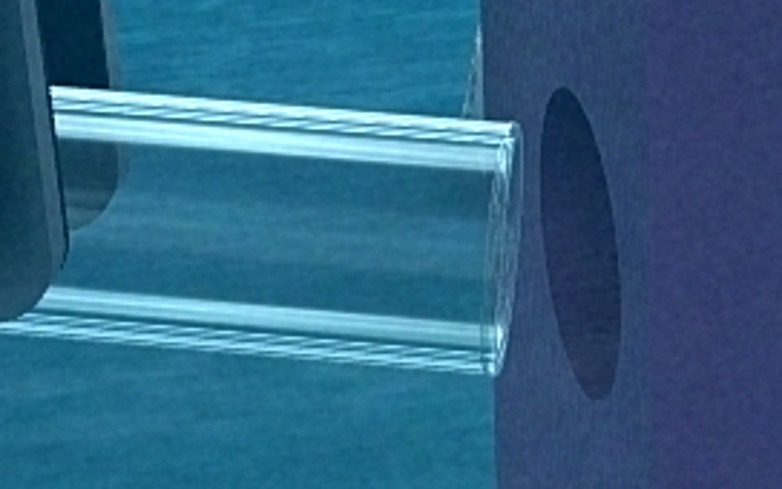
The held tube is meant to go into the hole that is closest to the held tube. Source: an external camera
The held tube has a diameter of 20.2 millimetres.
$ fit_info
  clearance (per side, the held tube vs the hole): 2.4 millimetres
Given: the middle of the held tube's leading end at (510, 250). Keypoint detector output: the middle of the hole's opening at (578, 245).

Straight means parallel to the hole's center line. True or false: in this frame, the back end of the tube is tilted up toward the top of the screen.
True
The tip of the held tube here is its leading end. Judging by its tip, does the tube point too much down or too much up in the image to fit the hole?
down
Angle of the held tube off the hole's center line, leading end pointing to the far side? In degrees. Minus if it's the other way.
-16
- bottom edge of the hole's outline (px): (597, 402)
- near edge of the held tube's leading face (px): (502, 244)
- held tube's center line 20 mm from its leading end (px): (259, 229)
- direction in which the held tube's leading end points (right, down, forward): [0.99, 0.09, -0.10]
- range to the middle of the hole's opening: 30.0 cm
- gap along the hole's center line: 5.6 mm
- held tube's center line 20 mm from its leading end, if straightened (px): (260, 281)
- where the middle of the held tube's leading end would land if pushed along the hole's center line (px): (579, 242)
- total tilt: 20°
